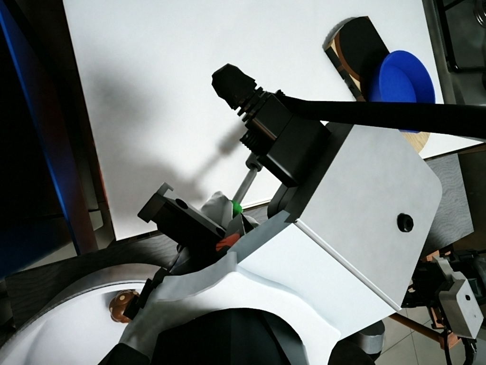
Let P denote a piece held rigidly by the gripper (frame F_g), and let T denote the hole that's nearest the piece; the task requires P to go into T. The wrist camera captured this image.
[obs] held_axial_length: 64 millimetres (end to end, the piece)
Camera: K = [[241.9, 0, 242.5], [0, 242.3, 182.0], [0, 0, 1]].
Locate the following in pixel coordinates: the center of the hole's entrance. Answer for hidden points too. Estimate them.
(253, 166)

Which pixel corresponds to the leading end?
(255, 168)

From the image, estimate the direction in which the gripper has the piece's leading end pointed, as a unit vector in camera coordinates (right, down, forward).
[0.45, -0.77, 0.45]

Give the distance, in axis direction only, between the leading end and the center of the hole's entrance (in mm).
1.8 mm

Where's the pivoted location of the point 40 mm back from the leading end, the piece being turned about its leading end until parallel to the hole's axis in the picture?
(233, 206)

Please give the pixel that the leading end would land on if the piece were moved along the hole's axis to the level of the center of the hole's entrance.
(256, 166)

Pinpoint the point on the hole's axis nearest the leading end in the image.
(252, 167)
